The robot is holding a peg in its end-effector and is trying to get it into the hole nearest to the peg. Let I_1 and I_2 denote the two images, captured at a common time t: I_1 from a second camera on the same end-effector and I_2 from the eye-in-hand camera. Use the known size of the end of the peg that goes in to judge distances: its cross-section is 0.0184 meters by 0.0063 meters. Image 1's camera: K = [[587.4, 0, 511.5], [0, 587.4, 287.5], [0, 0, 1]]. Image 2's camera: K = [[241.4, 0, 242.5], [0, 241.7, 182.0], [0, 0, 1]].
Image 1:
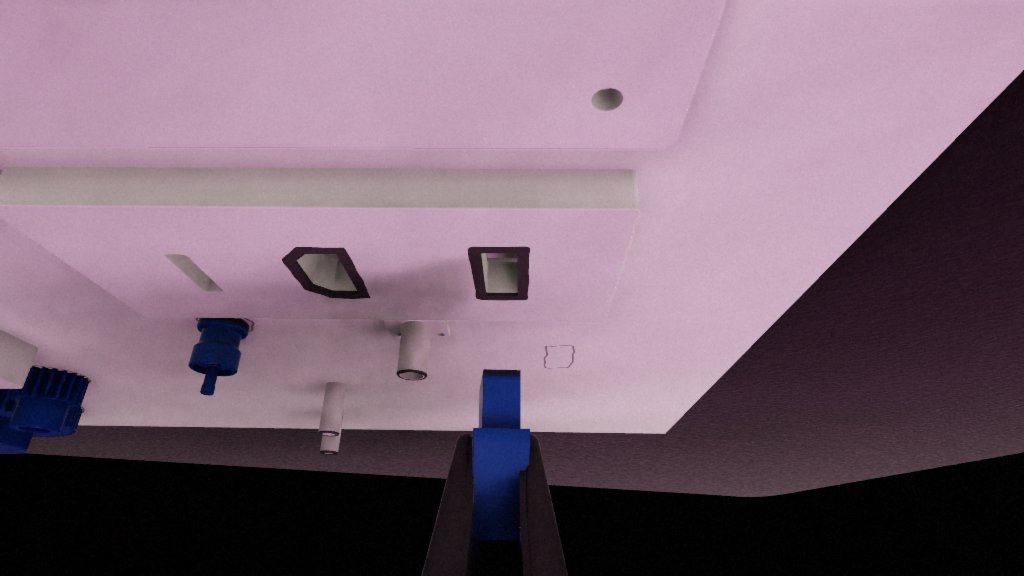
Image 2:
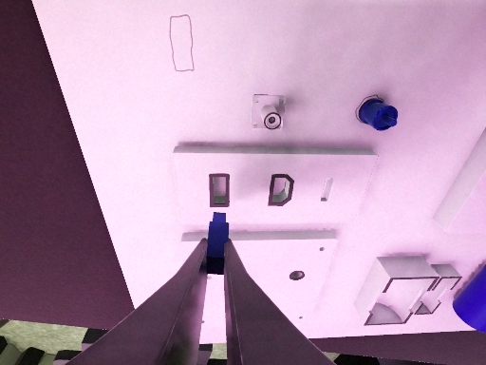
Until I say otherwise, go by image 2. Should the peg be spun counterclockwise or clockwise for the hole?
Counterclockwise

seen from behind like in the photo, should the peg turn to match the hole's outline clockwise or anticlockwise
anticlockwise

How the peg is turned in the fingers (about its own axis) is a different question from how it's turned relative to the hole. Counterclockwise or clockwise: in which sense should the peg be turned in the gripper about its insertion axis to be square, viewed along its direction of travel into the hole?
Counterclockwise

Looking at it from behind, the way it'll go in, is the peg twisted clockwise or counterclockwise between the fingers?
clockwise

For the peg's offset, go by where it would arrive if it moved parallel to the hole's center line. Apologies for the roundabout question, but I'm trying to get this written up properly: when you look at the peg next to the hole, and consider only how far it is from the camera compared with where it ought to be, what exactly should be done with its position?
Move it closer to the camera

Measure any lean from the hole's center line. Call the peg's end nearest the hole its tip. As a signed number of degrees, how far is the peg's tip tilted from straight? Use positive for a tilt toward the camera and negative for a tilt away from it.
-5°

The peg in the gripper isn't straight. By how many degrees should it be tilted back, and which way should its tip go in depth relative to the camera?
5°, tip toward the camera
